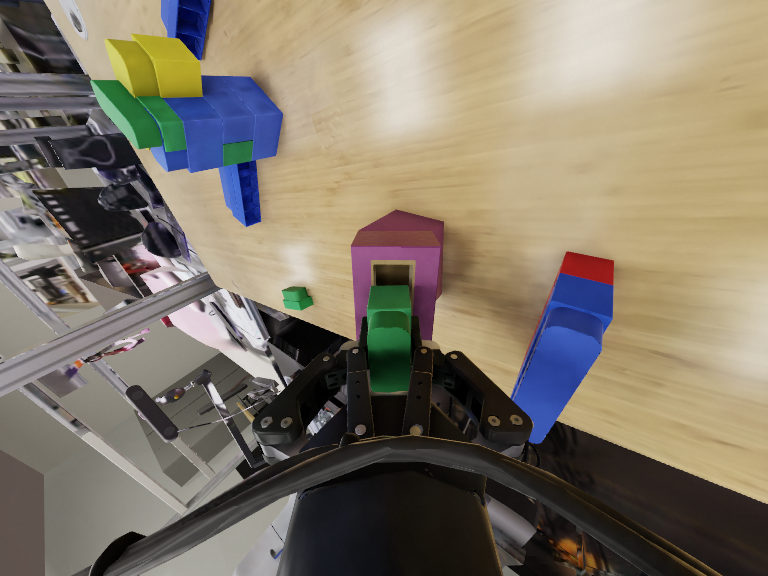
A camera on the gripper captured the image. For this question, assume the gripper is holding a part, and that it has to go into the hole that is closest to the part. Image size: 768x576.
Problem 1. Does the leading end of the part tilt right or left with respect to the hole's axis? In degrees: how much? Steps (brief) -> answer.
Leading end at (390, 317)
50 mm back along its center line: (389, 356)
If it were straight, that would be at (390, 356)
The difference has a component of 0.2 px left
At about 1.42 px/mm, that's 0.2 / 1.42 = 0.1 mm
Its back end leans asin(0.1 / 50) = 0° that way
Final answer: 0°
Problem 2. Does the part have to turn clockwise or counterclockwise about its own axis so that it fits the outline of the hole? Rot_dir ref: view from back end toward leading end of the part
Clockwise
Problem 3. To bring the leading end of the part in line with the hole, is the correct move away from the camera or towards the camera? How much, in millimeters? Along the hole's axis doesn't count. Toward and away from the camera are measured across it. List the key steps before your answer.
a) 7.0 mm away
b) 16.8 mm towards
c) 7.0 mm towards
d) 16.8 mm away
Leading end at (390, 317), hole at (392, 299)
Gap along the axis ≈ 2.9 mm
Pushed straight in, it lands at (390, 315)
Its miss has a component of 16.6 px away from the camera
Scale that way ≈ 0.99 px/mm
Offset = 16.6 / 0.99 = 16.8 mm
Final answer: b
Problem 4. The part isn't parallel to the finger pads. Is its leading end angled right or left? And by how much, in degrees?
0°
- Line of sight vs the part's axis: 33°
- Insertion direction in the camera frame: [0.02, -0.44, 0.90]
